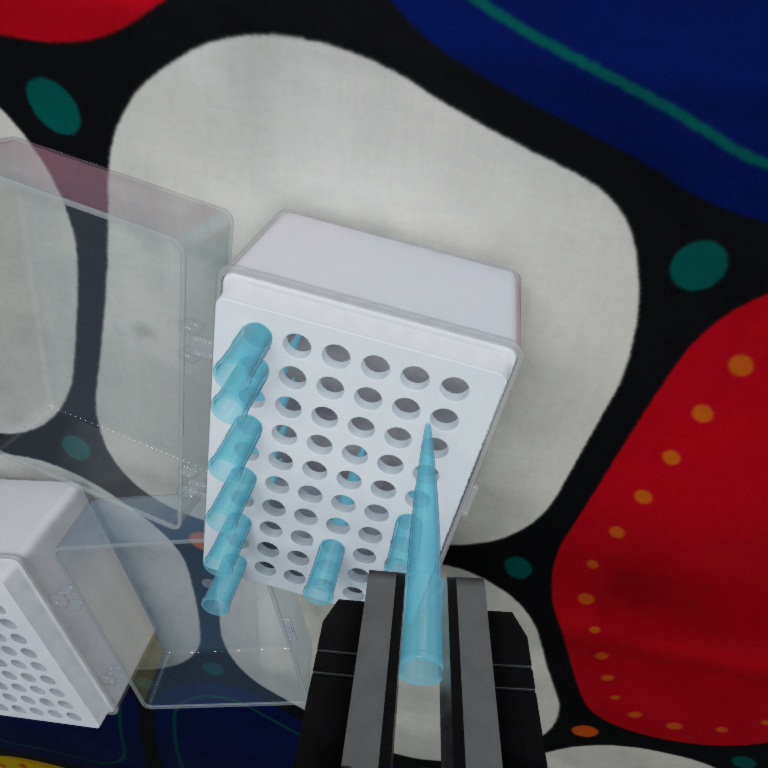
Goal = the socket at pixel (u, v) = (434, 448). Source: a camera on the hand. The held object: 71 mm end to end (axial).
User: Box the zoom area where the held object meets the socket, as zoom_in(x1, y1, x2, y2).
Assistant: zoom_in(340, 340, 530, 530)
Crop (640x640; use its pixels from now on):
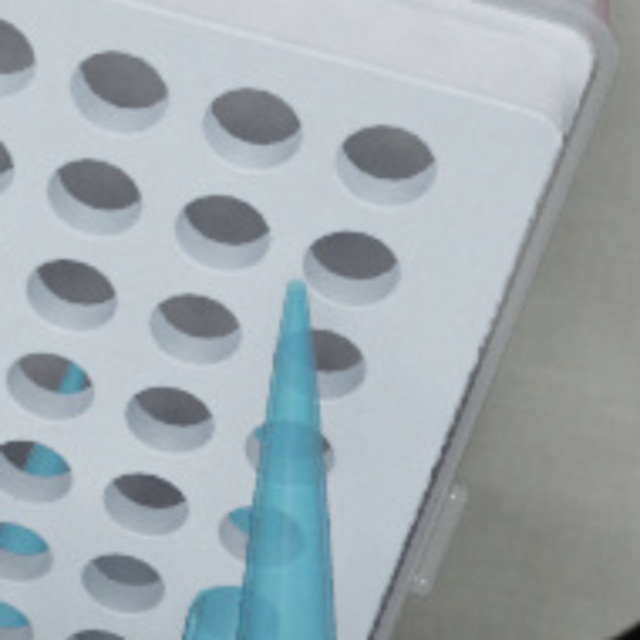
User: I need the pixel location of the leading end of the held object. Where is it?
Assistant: (296, 286)
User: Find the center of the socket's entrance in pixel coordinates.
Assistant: (318, 366)
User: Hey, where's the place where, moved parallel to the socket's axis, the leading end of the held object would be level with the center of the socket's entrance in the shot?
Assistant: (299, 273)
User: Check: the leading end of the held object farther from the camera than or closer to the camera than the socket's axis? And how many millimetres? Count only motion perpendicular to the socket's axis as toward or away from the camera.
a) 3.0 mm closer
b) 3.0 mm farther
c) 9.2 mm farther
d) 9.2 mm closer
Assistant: d
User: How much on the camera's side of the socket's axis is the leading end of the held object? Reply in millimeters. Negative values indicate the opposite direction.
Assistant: 9.2
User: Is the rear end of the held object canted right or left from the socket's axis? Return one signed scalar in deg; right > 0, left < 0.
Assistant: 6.2
